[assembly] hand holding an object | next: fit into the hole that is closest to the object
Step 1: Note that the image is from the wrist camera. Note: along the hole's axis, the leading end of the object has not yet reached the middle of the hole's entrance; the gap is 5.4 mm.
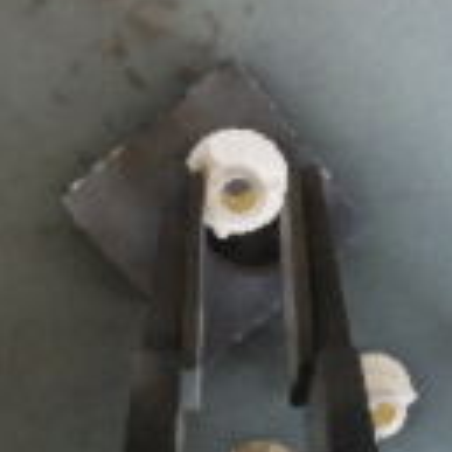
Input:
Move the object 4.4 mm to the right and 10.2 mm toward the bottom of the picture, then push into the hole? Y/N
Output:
No. Tilt the object's rear end 5 degrees toward the top of the picture, pivoting on its leading end. Then make that move, and push it straight in.
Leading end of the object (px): (236, 180)
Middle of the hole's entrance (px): (255, 220)
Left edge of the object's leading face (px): (184, 181)
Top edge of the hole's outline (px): (254, 162)
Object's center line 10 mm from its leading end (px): (237, 188)
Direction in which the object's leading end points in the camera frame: [-0.14, -0.25, 0.96]
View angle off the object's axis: 11 degrees
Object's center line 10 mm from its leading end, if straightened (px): (237, 184)
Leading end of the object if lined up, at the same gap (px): (255, 223)
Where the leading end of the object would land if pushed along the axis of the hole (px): (236, 178)
